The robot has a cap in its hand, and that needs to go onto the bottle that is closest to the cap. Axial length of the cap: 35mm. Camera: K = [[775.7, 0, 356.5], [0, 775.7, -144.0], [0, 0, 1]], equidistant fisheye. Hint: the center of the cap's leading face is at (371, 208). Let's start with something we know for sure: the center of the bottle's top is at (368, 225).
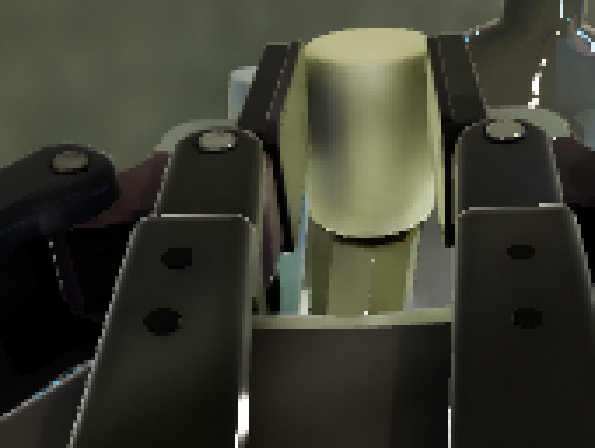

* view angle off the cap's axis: 62 deg
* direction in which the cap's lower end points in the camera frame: [0.04, 1.00, 0.04]
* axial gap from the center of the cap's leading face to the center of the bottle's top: 2.8 mm
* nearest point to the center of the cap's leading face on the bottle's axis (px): (369, 212)
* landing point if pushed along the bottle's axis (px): (370, 220)

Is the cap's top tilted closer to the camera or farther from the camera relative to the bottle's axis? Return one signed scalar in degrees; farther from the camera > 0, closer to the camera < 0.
-2

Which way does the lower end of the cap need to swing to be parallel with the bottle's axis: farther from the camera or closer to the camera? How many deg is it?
2 deg closer

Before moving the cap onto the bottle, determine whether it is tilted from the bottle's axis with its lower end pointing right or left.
right

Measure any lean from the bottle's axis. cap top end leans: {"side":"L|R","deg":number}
{"side":"L","deg":7}

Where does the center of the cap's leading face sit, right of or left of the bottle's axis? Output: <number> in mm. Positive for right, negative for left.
0.3

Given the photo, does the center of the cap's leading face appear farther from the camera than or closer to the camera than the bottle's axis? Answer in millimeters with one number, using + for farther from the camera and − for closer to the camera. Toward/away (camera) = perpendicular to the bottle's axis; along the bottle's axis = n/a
2.0
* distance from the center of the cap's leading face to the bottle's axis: 2.0 mm
